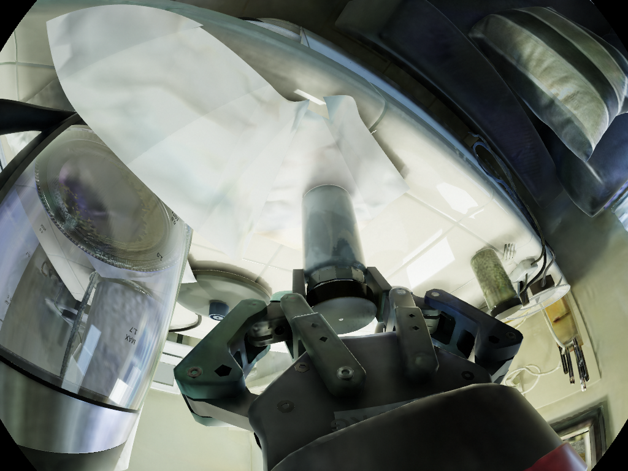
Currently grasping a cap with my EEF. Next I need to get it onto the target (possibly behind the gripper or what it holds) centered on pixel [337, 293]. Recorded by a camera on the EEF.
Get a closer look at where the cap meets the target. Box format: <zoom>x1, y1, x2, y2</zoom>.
<zoom>290, 250, 390, 350</zoom>
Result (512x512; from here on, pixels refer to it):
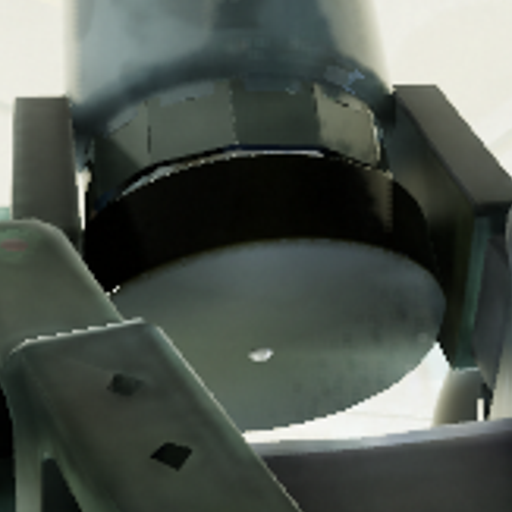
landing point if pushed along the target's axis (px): (242, 221)

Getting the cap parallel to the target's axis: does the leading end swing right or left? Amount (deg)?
2° right

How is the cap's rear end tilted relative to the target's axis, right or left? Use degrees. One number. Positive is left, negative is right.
-2
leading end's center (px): (247, 265)
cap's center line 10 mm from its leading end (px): (258, 335)

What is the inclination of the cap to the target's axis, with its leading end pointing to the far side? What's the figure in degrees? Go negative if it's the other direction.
8

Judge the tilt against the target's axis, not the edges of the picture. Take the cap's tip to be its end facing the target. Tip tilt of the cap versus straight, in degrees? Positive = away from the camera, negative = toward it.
+8°
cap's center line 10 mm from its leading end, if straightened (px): (255, 341)

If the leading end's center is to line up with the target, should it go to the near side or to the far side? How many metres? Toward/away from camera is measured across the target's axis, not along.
0.000 m
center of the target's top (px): (241, 221)
